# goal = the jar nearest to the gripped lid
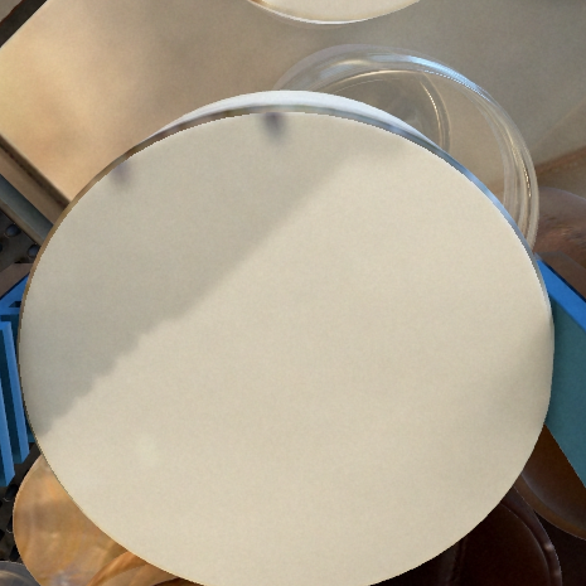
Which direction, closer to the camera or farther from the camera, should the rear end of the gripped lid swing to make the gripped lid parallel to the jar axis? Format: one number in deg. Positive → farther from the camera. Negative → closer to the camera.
0

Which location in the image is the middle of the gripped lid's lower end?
[289, 307]

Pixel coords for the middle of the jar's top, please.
[391, 219]

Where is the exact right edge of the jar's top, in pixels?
[540, 187]

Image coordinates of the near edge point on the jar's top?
[361, 69]

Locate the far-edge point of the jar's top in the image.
[417, 352]

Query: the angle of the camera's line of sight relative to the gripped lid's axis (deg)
23°

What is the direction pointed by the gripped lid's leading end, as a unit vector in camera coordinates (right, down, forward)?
[0.00, -0.25, 0.97]

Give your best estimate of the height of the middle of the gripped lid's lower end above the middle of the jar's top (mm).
31.4 mm

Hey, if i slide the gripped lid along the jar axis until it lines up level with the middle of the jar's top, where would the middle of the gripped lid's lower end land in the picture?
[291, 242]

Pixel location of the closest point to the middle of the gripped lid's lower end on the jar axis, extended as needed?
[420, 277]
